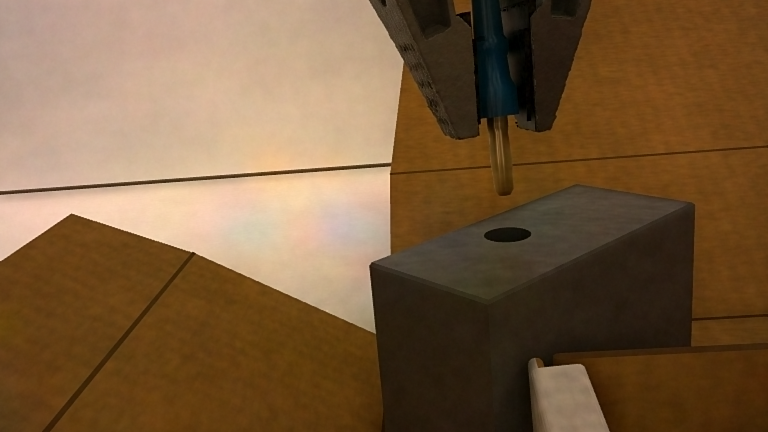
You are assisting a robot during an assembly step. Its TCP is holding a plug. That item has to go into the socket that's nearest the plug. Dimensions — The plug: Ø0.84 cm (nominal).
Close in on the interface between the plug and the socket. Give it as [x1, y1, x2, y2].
[350, 40, 600, 290]
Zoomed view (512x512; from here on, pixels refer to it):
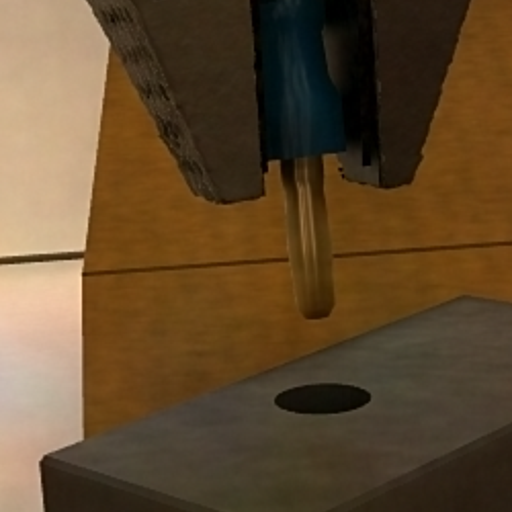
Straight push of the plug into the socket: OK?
No. Swing the plug's upper end 3° right and 10° closer to the camera, pivoting on its lower end. Shift the plug 1.8 mm closer to the camera. Then slide it straight in.
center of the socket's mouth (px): (322, 398)
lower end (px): (317, 319)
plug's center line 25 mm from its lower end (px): (289, 49)
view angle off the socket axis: 71°
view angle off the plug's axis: 84°
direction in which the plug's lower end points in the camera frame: [0.12, 0.99, 0.12]
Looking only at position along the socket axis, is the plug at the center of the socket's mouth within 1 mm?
no
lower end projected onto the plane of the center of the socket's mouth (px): (320, 392)
